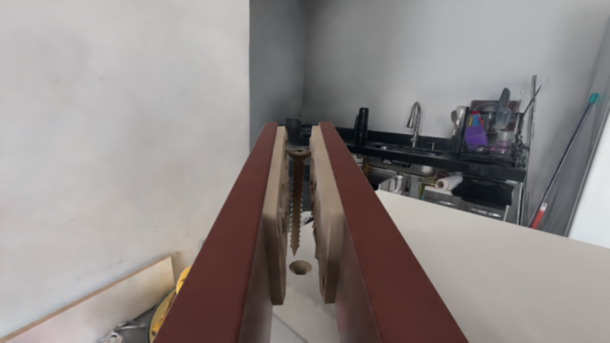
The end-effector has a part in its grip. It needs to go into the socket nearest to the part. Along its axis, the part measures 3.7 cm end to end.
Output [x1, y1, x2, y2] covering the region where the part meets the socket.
[230, 160, 360, 290]
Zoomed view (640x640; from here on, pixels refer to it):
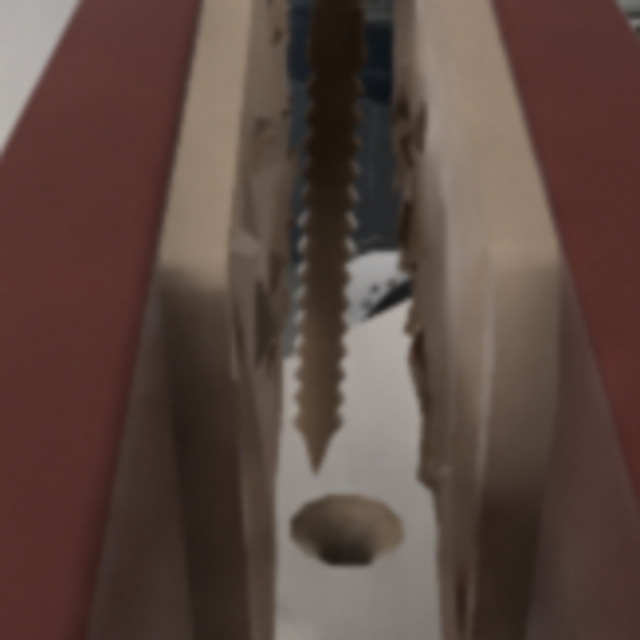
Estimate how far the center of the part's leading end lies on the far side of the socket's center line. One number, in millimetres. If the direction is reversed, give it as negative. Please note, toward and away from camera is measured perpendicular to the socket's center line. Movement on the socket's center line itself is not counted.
1.7
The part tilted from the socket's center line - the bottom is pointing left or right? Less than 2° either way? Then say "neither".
neither
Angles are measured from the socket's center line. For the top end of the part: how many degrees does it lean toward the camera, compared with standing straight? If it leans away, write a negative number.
+6°
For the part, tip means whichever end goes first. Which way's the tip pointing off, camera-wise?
Away from the camera.
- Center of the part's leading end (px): (315, 477)
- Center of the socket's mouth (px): (347, 528)
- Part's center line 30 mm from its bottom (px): (335, 62)
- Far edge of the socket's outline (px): (348, 499)
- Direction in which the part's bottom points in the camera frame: [-0.06, 0.94, 0.33]
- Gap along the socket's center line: 2.6 mm
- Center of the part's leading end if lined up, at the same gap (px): (349, 494)
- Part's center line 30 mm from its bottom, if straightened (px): (335, 48)
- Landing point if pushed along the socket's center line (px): (313, 511)
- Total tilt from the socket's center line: 6°
